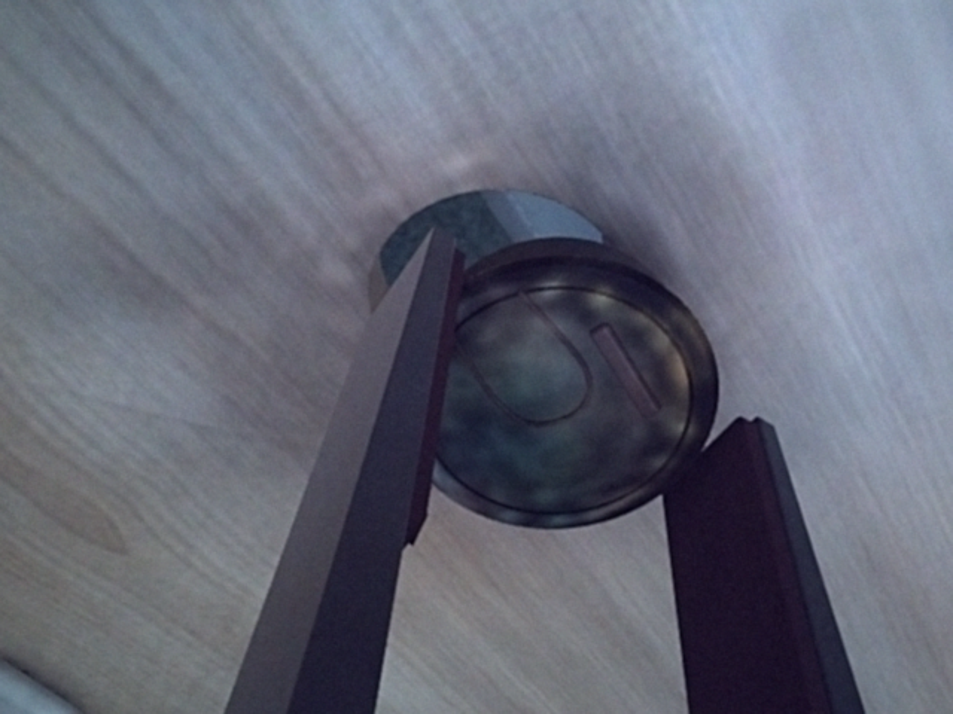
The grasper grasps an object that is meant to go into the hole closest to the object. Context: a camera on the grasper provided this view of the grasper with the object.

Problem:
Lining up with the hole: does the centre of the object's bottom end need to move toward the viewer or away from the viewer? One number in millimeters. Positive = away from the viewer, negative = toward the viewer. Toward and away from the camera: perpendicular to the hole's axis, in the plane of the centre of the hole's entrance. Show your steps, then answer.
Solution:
Leading end at (554, 355), hole at (496, 303)
Gap along the axis ≈ 15.3 mm
Pushed straight in, it lands at (552, 301)
Its miss has a component of 1.8 px toward the viewer
Scale that way ≈ 4.66 px/mm
Offset = 1.8 / 4.66 = 0.4 mm
So: 0.4
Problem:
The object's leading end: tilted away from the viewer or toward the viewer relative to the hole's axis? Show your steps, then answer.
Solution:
If it were straight, the object would be seen about 39° from end-on
It's seen about 31° from end-on
Its rear end leans 39 - 31 = 8° toward the viewer, so its leading end points away from the viewer
So: away
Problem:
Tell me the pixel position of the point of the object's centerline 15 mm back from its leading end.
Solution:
(560, 406)
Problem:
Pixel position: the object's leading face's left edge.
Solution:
(424, 358)
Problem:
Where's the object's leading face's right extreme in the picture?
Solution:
(685, 353)
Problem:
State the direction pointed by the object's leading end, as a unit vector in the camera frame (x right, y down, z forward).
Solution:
[0.01, -0.51, 0.86]
